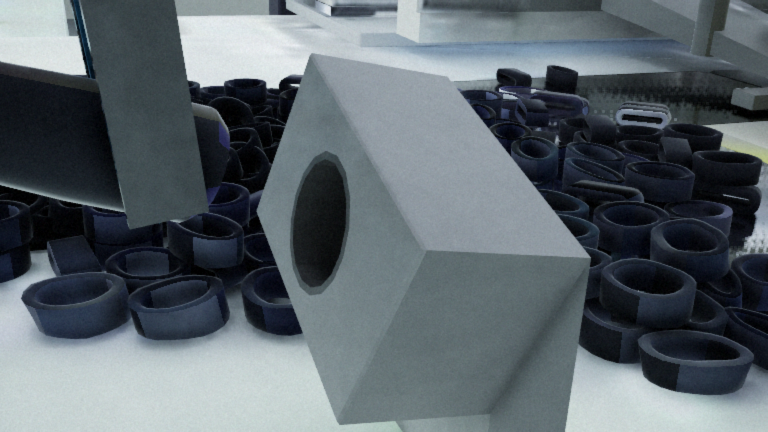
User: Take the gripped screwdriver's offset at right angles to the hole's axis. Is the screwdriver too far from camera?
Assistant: Yes

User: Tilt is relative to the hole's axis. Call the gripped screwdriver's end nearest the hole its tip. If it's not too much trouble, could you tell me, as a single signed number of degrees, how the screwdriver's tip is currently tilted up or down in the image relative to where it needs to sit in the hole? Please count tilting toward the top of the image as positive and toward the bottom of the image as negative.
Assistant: -7°

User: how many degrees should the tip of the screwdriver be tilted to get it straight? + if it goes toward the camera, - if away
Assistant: +2°

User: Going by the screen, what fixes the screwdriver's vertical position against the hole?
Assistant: Bring it lower

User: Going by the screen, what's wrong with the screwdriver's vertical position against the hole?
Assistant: It's high
